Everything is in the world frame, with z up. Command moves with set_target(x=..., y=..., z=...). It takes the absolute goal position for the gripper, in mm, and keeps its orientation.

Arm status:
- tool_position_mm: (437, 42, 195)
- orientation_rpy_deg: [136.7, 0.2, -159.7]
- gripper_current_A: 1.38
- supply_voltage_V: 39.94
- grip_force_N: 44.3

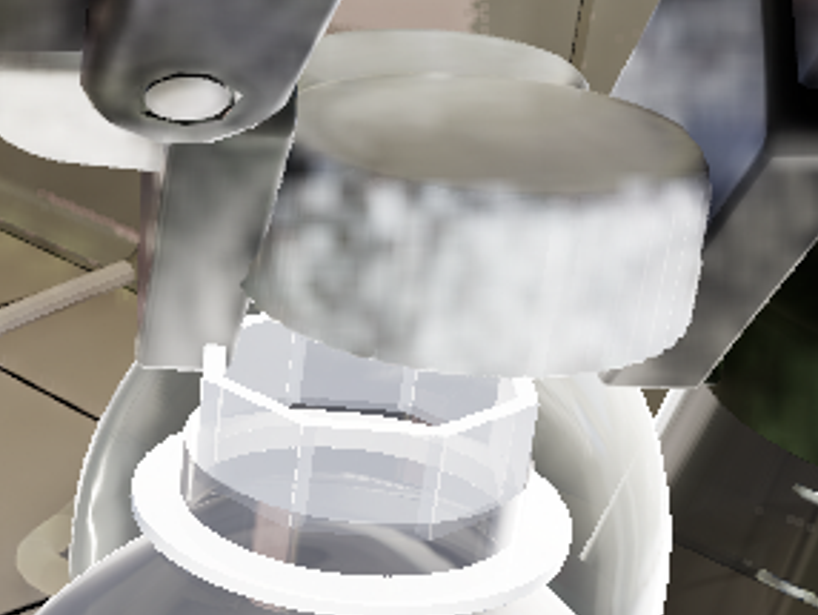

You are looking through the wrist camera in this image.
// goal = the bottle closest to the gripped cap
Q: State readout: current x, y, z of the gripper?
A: (437, 42, 195)
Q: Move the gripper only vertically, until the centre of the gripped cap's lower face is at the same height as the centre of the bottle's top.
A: set_target(x=437, y=42, z=188)
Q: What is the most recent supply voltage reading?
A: 39.94 V
